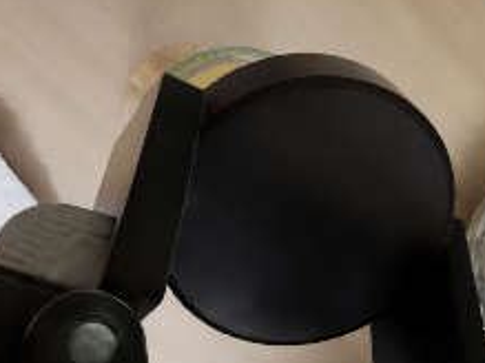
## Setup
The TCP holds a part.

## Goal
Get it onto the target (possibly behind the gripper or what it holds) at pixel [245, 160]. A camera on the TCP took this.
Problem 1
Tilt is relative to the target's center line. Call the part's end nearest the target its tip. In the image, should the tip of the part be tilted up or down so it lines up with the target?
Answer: down

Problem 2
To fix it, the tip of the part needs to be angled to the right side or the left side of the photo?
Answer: It needs to be angled to the left side.

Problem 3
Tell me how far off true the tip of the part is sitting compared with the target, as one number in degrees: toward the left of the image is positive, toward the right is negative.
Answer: -4°

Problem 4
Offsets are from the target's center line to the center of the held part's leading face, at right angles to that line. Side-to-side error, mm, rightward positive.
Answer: 4 mm
